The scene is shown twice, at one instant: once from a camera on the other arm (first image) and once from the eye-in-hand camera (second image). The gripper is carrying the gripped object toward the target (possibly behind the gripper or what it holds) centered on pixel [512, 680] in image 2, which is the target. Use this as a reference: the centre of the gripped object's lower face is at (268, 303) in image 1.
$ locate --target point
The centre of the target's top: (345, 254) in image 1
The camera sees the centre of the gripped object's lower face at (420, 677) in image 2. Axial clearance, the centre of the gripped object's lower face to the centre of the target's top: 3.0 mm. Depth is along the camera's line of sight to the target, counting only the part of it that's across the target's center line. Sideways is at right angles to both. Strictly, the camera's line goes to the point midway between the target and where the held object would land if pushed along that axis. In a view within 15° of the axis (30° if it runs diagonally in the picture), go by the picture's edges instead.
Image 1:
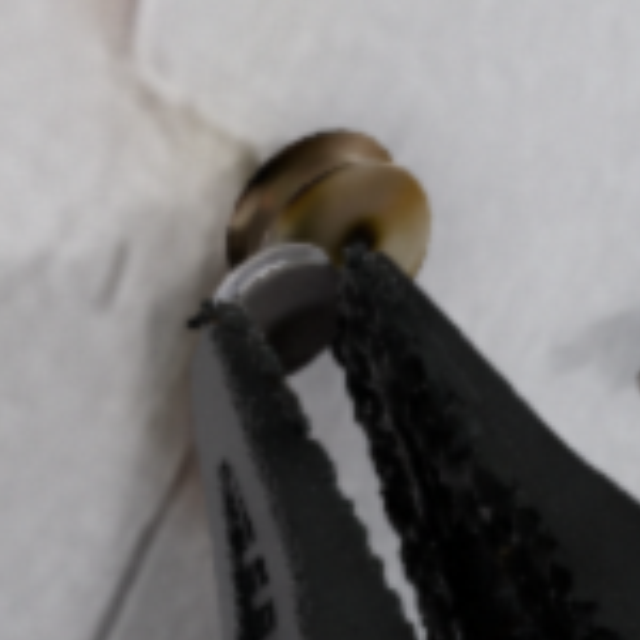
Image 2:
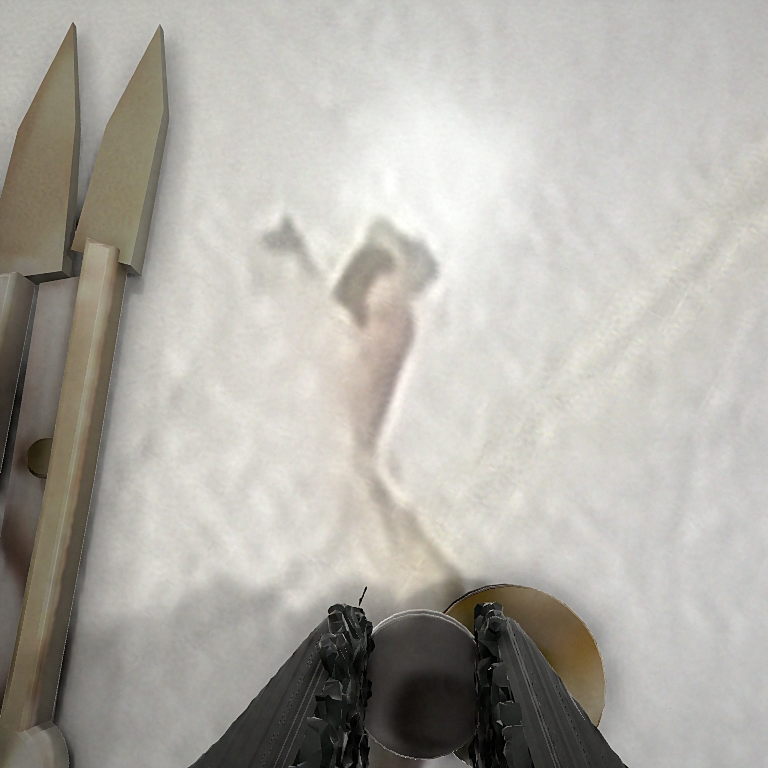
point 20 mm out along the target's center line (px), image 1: (428, 345)
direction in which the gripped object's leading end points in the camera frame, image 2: [0.06, 0.11, 0.99]
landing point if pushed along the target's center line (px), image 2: (421, 674)
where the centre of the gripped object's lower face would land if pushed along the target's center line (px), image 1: (257, 290)

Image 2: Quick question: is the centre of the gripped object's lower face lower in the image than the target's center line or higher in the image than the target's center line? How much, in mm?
1 mm higher

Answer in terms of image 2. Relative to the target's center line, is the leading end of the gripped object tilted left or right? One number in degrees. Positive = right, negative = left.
0

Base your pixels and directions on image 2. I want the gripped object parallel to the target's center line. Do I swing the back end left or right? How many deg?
0°

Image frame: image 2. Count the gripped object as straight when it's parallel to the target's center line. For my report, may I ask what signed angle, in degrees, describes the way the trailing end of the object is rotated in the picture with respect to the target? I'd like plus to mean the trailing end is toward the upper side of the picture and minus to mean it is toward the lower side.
-7°

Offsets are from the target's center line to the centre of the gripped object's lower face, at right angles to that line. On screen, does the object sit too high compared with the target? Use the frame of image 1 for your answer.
No

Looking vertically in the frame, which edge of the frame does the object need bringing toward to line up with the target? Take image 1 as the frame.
The top edge
